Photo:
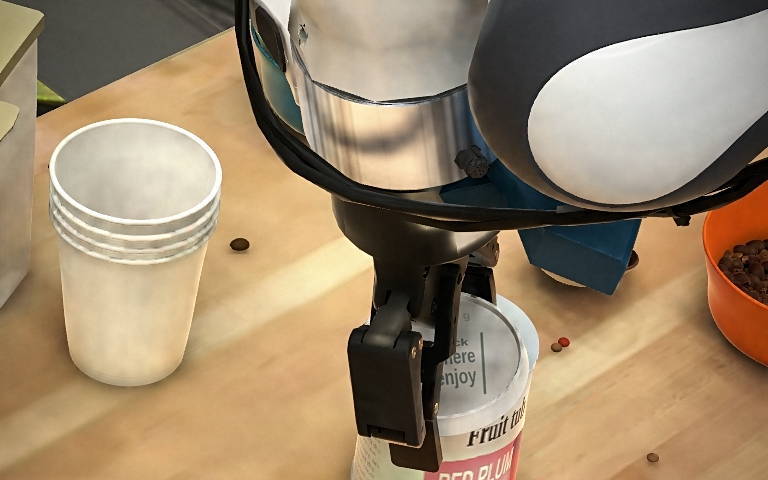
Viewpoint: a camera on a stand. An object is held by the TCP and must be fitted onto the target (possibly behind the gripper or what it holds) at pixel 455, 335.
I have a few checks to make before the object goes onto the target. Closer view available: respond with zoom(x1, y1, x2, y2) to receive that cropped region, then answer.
zoom(280, 150, 610, 480)
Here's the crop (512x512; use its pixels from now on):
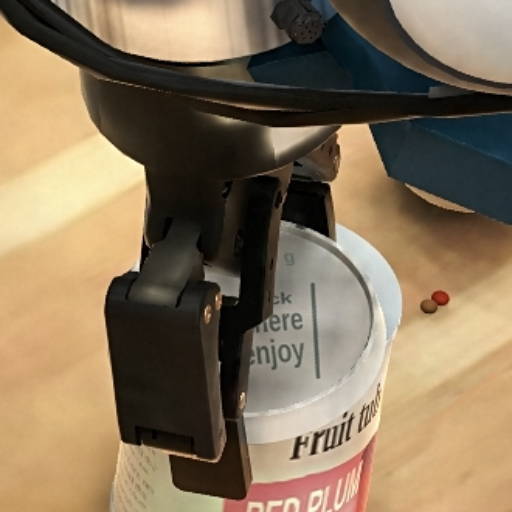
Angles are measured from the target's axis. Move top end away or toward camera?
away
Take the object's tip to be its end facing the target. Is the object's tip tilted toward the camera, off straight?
No.
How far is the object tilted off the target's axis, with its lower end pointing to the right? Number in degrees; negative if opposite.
7
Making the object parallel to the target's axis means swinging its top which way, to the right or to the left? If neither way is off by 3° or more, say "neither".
right
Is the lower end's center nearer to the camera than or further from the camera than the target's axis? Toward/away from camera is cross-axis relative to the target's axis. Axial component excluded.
nearer
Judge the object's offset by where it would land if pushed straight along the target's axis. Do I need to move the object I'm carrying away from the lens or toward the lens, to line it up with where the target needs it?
I need to move it away from the lens.
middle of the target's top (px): (272, 288)
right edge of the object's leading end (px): (385, 348)
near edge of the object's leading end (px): (232, 445)
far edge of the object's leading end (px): (259, 234)
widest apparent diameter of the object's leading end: 280 px
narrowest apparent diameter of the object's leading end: 210 px
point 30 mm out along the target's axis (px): (284, 209)
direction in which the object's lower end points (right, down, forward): [0.03, 0.69, 0.72]
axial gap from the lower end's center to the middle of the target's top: 7 mm
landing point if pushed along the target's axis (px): (243, 356)
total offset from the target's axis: 32 mm
